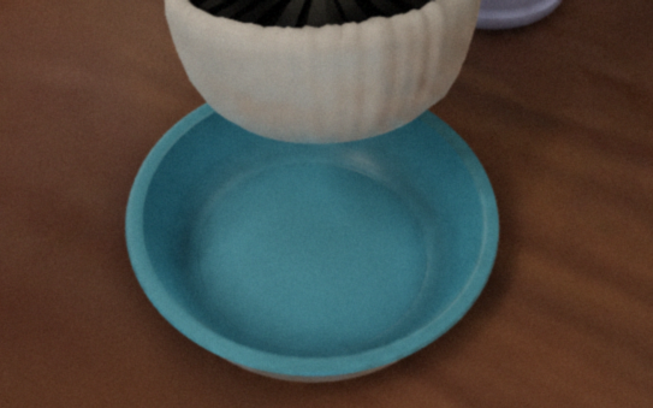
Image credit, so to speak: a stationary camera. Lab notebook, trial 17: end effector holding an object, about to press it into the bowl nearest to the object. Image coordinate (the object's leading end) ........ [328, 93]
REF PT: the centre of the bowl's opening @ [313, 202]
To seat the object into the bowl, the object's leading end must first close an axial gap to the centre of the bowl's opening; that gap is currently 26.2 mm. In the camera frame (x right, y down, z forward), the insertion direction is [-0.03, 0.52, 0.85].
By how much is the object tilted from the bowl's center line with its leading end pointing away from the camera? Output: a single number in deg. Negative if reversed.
-16
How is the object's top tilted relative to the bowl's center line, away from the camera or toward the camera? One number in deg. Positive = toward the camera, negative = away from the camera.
-16
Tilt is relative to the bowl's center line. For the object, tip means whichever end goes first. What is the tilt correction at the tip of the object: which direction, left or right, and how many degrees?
Left, 5°
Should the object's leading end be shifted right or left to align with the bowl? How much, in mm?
2 mm left
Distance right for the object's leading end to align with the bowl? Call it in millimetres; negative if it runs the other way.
-2
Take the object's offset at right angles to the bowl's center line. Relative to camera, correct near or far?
Near
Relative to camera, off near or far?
Far
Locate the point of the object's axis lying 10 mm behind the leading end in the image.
[324, 32]
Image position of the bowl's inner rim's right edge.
[483, 206]
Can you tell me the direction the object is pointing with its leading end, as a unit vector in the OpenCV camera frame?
[0.05, 0.74, 0.68]
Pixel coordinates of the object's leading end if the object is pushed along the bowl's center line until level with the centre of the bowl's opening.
[324, 196]
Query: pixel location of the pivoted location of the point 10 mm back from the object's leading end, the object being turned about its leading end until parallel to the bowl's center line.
[329, 42]
